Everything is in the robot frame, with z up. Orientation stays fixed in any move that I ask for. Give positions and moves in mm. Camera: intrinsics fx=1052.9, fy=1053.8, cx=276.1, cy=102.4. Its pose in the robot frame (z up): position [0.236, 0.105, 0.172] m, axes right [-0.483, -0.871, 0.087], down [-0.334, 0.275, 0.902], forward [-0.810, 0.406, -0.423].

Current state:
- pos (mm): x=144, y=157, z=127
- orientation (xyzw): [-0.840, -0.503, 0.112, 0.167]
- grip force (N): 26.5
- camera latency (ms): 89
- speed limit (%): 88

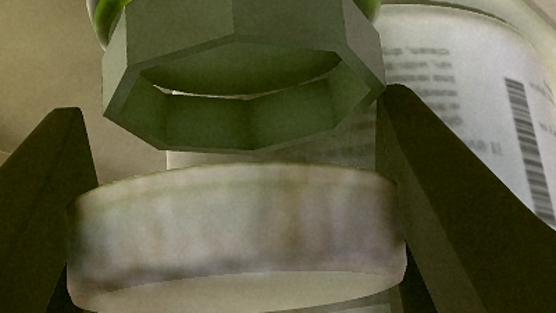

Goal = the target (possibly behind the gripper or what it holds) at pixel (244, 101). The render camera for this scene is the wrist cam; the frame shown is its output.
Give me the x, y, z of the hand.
x=144, y=157, z=127
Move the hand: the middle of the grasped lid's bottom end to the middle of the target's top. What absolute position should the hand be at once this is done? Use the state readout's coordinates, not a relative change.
x=148, y=153, z=119
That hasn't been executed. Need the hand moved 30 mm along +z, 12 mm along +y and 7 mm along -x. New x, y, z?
x=137, y=169, z=157
